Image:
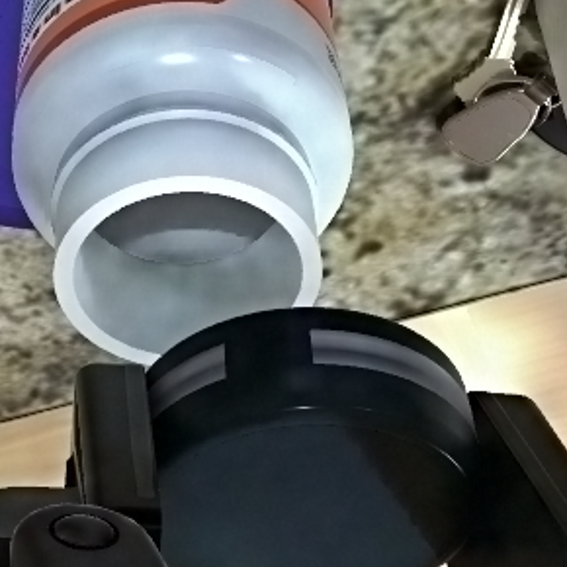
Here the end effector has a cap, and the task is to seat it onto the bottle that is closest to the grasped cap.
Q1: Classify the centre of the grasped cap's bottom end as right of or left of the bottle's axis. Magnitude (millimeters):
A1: 12.1 mm right
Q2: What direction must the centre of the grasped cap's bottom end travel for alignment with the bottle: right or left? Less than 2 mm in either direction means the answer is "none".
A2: Left
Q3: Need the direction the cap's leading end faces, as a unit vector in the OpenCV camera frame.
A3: [0.02, -0.69, 0.72]
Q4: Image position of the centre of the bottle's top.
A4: (187, 278)
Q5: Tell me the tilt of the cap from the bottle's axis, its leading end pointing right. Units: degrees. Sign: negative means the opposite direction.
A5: +0.4
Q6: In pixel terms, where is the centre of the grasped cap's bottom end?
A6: (296, 416)
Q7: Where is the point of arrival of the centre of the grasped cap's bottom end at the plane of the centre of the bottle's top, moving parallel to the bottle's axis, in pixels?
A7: (275, 233)
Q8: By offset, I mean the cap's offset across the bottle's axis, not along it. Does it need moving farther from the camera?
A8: Yes.
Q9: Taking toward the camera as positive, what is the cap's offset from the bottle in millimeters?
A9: 7.0 mm
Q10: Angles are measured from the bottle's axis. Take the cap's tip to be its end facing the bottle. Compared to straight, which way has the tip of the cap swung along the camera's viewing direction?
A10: Toward the camera
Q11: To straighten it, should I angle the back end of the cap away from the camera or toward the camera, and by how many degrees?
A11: Toward the camera, 2.9 degrees
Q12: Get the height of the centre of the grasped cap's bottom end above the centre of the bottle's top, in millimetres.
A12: 31.2
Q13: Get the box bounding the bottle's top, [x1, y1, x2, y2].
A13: [52, 175, 322, 369]
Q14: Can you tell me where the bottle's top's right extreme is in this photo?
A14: (323, 268)
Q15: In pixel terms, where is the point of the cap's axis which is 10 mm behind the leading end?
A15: (303, 489)
